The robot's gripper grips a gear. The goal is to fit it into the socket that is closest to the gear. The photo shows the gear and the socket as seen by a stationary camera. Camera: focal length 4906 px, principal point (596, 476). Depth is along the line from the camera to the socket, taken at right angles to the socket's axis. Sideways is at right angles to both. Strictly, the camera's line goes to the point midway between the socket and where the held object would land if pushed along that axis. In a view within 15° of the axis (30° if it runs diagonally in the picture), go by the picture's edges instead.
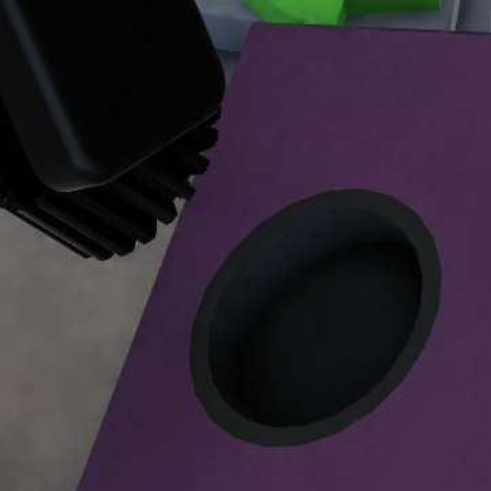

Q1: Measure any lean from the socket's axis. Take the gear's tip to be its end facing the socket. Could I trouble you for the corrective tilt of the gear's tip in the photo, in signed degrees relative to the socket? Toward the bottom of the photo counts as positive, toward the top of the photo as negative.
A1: +8°
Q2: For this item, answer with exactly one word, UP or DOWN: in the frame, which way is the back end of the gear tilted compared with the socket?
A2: DOWN
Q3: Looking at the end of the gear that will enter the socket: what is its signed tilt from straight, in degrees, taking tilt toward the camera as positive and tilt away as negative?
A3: 10°
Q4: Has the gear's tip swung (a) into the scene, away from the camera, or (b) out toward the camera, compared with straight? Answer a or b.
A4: b
